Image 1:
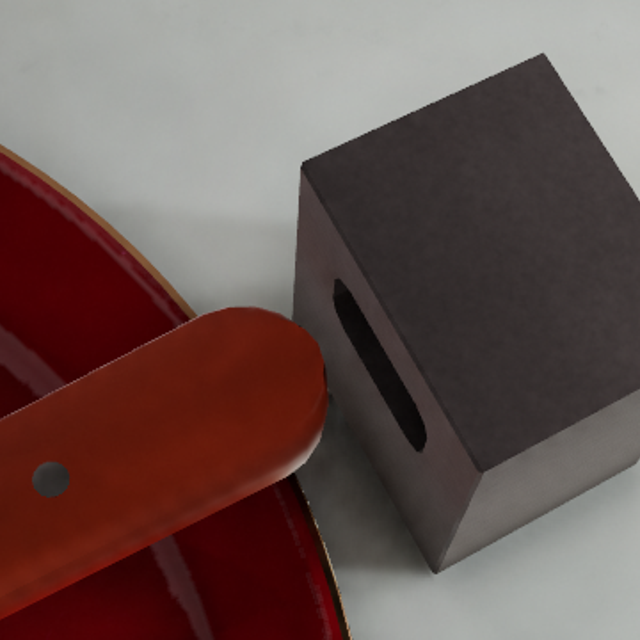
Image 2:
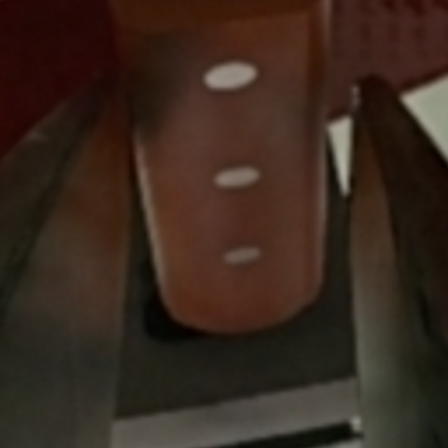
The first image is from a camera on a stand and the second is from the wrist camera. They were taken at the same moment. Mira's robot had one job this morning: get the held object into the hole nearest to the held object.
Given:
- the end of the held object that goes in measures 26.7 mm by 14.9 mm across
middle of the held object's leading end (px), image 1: (316, 359)
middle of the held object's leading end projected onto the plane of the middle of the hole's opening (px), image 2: (241, 304)
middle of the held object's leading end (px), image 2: (241, 290)

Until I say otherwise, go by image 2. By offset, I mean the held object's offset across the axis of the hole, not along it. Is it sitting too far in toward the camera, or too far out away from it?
Too far in toward the camera
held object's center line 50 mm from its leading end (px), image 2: (233, 188)
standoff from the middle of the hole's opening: 8.8 mm
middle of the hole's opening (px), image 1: (378, 366)
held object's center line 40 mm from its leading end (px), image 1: (73, 482)
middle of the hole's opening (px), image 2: (214, 288)
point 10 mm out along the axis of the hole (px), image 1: (321, 394)
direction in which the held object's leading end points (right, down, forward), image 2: [0.00, 0.49, 0.87]

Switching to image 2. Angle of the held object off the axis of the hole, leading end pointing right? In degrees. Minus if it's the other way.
1
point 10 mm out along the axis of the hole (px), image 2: (212, 272)
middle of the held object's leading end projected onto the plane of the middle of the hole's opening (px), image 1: (366, 334)
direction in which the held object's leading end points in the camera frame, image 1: [0.85, -0.44, 0.30]

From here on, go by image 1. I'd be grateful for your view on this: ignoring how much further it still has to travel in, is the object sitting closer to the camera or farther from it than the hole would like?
closer

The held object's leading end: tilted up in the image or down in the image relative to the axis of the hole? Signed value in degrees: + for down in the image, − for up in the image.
-1
